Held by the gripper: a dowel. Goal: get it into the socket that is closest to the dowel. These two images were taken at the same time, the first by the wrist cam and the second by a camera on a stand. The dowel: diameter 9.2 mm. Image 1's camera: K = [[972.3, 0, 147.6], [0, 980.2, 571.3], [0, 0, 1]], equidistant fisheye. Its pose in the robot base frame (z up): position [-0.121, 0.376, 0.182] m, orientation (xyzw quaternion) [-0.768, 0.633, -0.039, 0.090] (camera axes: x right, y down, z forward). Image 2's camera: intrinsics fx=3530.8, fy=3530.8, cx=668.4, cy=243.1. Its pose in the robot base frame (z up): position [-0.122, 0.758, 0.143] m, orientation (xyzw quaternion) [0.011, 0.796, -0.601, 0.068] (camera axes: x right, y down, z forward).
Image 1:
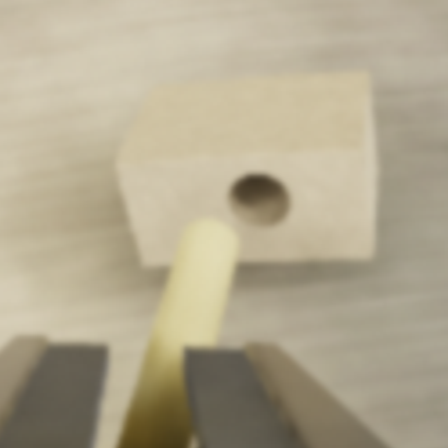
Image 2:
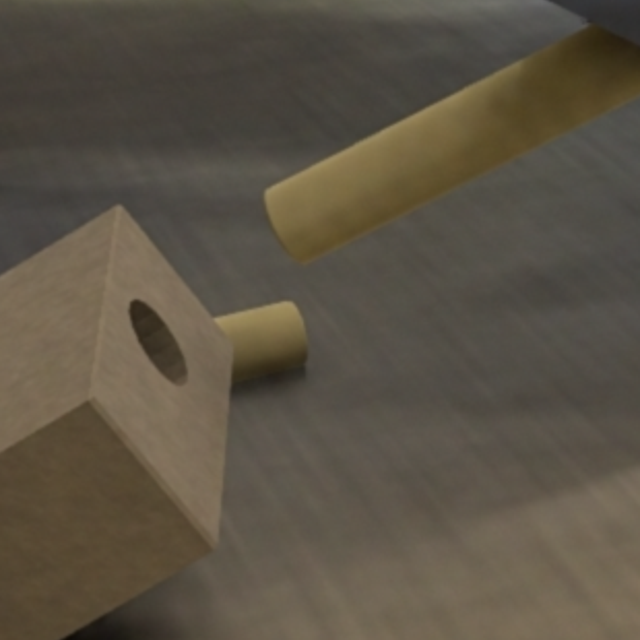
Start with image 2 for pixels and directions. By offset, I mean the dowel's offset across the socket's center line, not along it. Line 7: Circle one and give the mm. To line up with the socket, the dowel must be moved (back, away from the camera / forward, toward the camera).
Back, away from the camera, 6.4 mm
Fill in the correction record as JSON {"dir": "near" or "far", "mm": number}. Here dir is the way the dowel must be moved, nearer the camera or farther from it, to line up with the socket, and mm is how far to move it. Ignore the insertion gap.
{"dir": "far", "mm": 6.4}
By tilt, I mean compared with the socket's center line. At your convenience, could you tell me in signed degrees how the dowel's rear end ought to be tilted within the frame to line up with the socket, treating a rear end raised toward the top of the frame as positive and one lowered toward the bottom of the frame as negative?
+4°
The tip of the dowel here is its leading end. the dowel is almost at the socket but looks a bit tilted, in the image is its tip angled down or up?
its tip is angled up.
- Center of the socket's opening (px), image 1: [259, 200]
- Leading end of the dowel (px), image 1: [210, 240]
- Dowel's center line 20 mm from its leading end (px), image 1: [187, 325]
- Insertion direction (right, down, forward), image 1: [0.20, -0.80, 0.57]
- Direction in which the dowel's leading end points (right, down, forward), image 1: [0.21, -0.83, 0.52]
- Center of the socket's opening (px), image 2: [158, 342]
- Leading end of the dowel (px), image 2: [283, 228]
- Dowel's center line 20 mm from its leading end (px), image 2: [441, 148]
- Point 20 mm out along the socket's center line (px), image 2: [305, 255]
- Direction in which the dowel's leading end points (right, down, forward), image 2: [-0.88, 0.43, 0.19]
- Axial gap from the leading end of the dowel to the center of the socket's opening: 21.4 mm
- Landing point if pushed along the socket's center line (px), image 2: [124, 323]
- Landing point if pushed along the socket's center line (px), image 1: [229, 173]
